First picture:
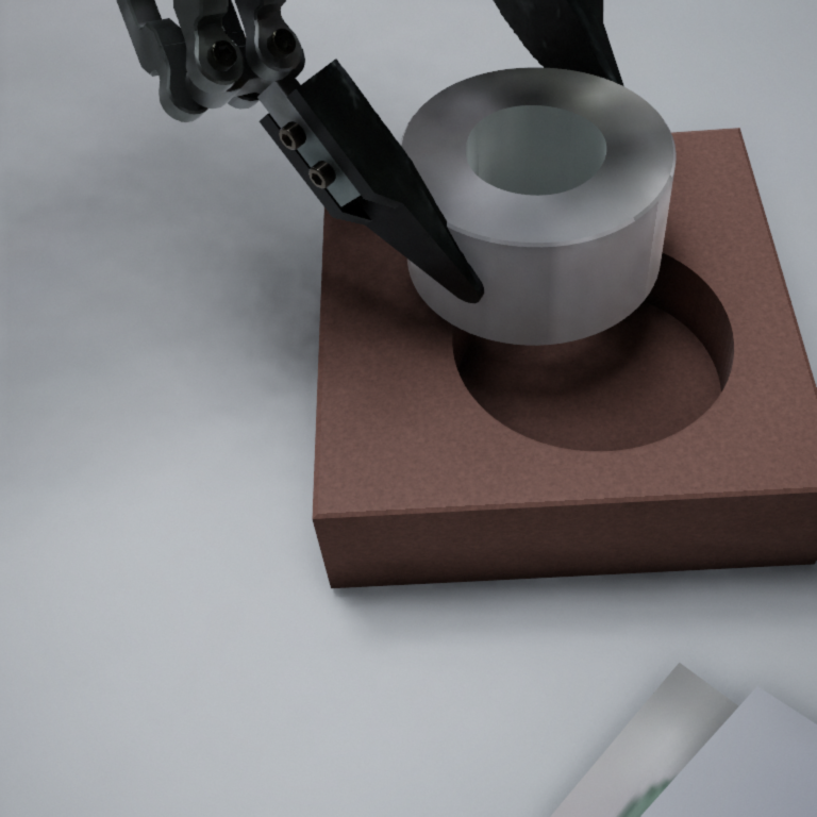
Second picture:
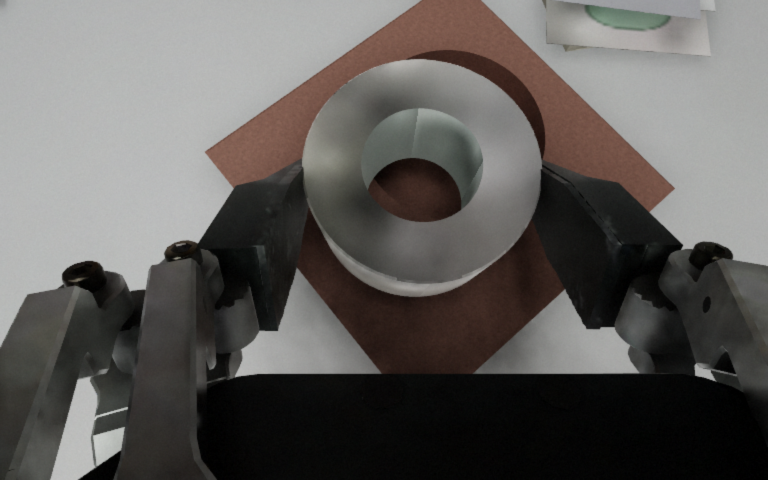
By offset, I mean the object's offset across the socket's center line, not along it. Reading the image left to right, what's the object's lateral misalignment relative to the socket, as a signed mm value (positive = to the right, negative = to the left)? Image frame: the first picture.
-15.1 mm

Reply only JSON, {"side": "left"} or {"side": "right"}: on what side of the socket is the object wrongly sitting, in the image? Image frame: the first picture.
{"side": "left"}

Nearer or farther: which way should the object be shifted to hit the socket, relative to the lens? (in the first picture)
Nearer

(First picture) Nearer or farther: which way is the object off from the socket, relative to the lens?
Farther
